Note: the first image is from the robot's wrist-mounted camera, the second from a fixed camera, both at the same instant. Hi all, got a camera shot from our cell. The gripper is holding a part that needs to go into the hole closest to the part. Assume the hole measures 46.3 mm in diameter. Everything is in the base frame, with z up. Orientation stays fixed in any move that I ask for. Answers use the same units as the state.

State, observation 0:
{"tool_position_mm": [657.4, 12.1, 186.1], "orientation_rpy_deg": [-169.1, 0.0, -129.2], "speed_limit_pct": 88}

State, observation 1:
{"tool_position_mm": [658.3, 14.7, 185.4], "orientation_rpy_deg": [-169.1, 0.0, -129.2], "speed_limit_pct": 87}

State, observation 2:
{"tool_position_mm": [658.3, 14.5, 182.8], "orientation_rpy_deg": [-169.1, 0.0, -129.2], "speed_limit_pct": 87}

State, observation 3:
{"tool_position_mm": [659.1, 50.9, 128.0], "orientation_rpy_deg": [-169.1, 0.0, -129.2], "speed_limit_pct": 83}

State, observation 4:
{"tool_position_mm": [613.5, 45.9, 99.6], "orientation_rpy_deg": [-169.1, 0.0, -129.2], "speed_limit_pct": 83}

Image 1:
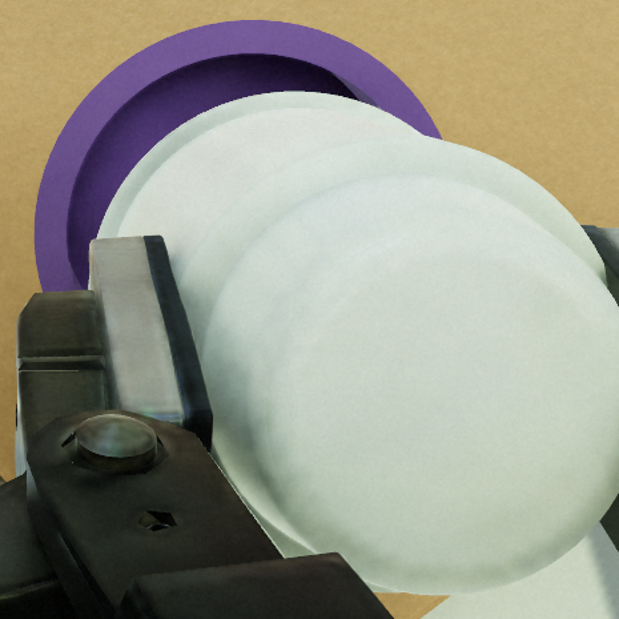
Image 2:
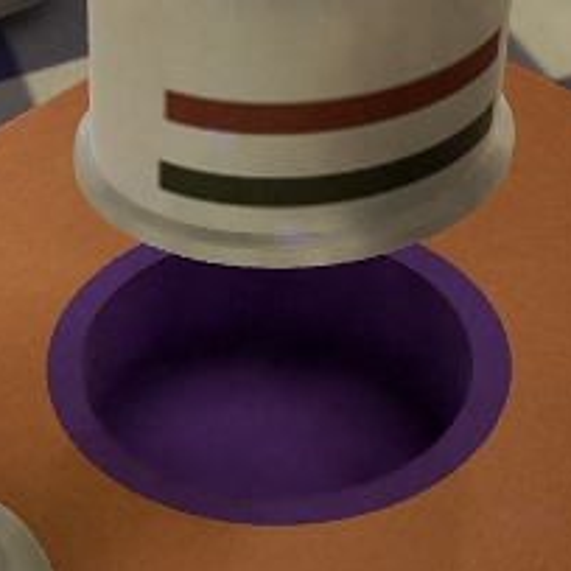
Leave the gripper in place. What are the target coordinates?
[613.5, 45.9, 99.6]
